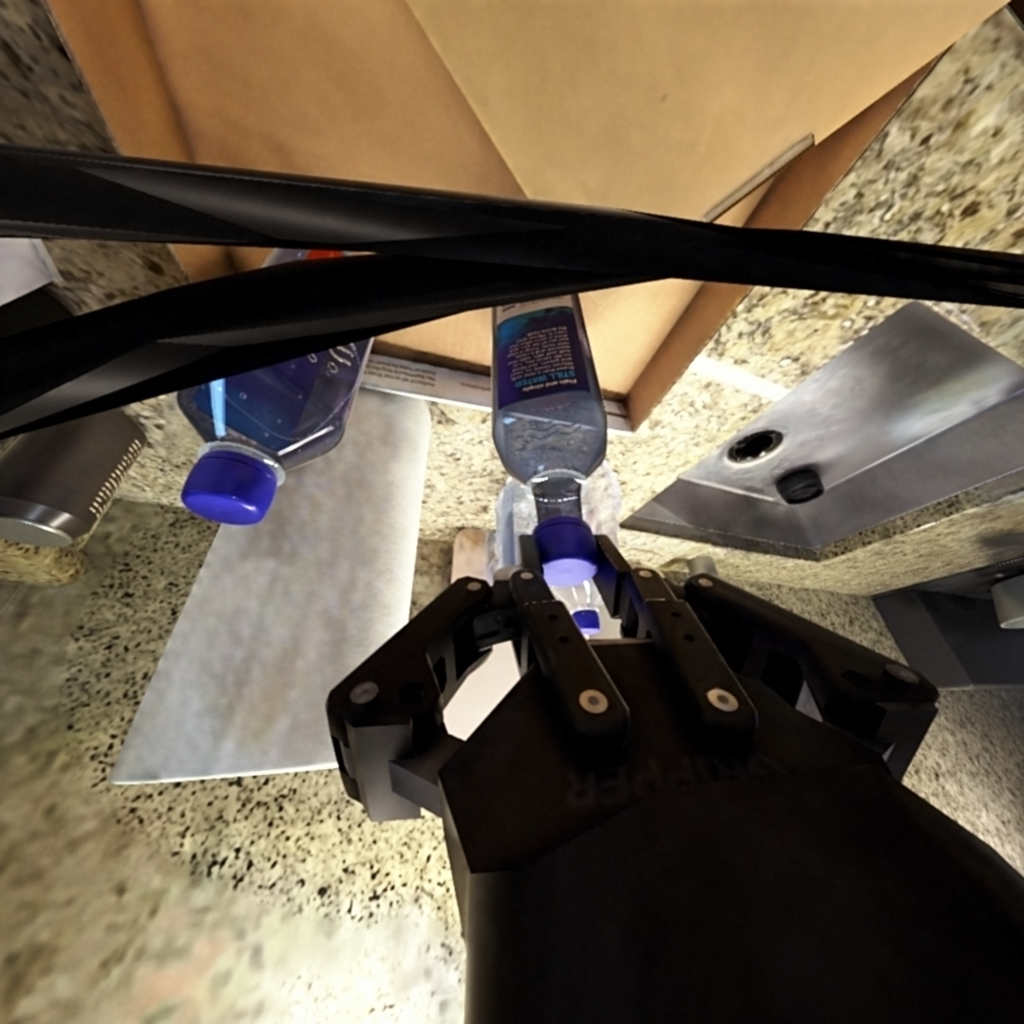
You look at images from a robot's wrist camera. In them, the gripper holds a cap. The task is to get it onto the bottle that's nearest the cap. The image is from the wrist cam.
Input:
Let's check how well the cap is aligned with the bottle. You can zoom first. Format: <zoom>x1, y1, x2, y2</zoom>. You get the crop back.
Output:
<zoom>490, 480, 610, 600</zoom>
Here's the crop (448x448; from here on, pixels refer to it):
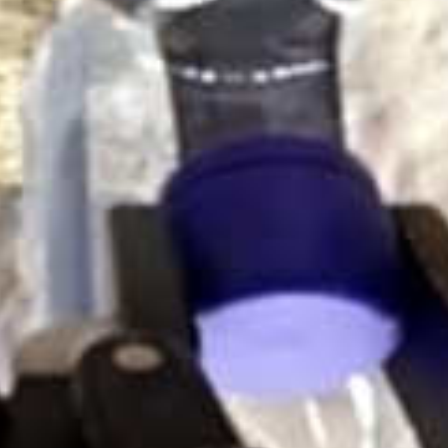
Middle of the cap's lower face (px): (265, 199)
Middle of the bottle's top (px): (261, 152)
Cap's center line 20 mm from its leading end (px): (281, 335)
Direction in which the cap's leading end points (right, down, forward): [-0.01, -0.78, 0.62]
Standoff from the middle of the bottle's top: 7 mm
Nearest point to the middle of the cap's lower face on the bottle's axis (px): (266, 199)
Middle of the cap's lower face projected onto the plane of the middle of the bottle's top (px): (259, 152)
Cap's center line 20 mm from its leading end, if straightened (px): (282, 345)
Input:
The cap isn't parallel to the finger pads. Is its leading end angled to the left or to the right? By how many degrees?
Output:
Right, 0.9°
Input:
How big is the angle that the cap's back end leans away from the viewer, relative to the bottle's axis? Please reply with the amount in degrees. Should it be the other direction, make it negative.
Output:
-7.9
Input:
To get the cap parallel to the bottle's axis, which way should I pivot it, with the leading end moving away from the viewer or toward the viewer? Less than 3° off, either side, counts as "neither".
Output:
Toward
